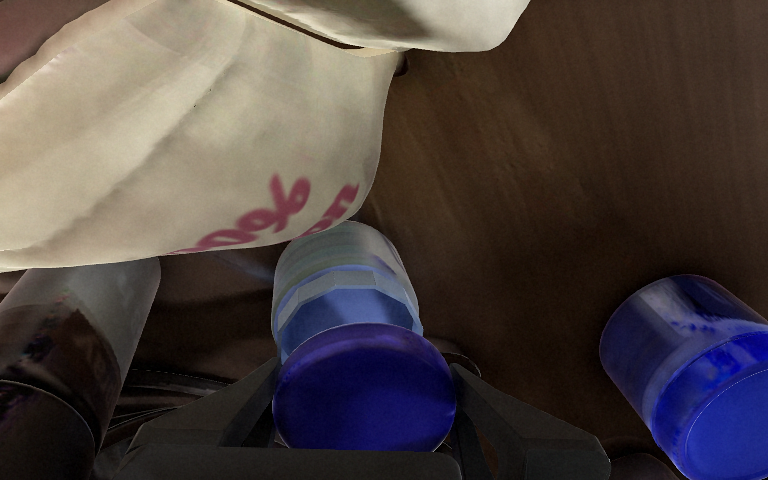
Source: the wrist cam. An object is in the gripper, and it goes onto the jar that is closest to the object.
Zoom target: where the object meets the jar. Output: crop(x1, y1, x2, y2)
crop(240, 180, 540, 480)
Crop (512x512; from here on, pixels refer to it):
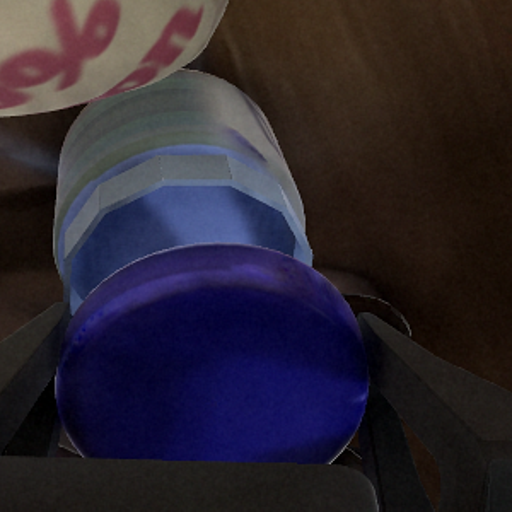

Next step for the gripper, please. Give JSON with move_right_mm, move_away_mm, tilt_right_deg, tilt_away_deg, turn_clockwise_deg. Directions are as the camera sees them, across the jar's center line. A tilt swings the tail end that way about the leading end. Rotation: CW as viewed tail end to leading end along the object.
{"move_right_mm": -2.8, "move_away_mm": -6.0, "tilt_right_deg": 6, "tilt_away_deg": 2, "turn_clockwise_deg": 0}

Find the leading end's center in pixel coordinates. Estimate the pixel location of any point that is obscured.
[215, 356]

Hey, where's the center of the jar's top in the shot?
[189, 284]

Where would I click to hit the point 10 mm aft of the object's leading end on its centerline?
[215, 392]

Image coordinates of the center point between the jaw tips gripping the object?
[213, 333]

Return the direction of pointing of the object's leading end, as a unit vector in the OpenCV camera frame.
[-0.04, -0.44, 0.89]

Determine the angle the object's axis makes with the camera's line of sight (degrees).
41°

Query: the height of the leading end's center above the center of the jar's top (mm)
16 mm

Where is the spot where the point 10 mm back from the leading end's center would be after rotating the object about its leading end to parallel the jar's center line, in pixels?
[221, 392]

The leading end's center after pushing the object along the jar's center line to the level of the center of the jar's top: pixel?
[205, 303]

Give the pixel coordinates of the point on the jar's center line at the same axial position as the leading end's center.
[197, 336]
